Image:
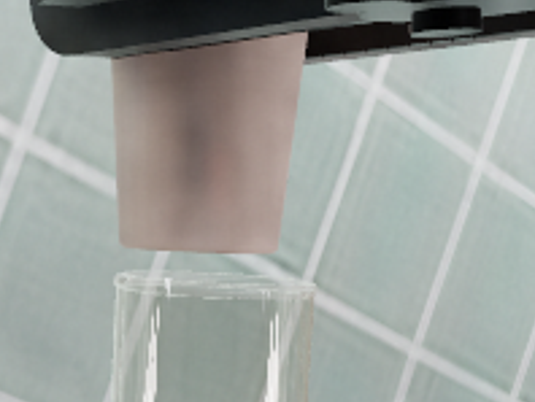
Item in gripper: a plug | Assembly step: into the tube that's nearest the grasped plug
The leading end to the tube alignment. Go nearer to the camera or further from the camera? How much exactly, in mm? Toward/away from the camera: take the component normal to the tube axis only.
Hard to tell from this view: probably between 10.0 mm nearer and 11.0 mm further. I'd look again from closer, or from another side.
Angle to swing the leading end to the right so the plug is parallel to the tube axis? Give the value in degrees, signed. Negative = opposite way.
-0.5
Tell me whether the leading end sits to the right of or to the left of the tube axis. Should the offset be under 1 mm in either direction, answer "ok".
Left
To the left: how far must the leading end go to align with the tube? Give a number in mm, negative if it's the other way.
-1.8
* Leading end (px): [198, 250]
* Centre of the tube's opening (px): [215, 278]
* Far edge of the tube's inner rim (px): [215, 274]
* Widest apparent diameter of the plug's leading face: 160 px
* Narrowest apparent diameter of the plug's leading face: 4 px
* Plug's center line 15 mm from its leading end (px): [205, 92]
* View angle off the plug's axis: 88.8 degrees
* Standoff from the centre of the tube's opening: 2.5 mm
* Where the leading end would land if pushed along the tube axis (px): [196, 276]
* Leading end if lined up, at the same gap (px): [217, 252]
